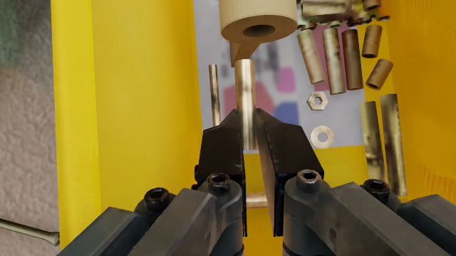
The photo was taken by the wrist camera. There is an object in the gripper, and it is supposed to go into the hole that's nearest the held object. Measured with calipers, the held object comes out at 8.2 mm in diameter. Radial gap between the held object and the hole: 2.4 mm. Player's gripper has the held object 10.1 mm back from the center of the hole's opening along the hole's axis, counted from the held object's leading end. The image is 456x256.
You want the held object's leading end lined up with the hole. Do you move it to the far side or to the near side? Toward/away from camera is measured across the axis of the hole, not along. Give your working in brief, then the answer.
Leading end at (244, 62), hole at (258, 31)
Gap along the axis ≈ 10.1 mm
Pushed straight in, it lands at (242, 38)
Its miss has a component of 6.0 px to the far side
Scale that way ≈ 0.87 px/mm
Offset = 6.0 / 0.87 = 6.9 mm
Answer: Near side
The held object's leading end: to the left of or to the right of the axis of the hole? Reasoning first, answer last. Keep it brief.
Leading end at (244, 62), hole at (258, 31)
Gap along the axis ≈ 10.1 mm
Pushed straight in, it lands at (242, 38)
Its miss has a component of 16.9 px left
Scale that way ≈ 2.44 px/mm
Offset = 16.9 / 2.44 = 6.9 mm
Answer: Left
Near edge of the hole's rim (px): (258, 24)
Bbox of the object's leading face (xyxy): [234, 59, 254, 64]
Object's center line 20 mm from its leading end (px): (246, 109)
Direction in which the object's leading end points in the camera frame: [-0.04, -1.00, 0.08]
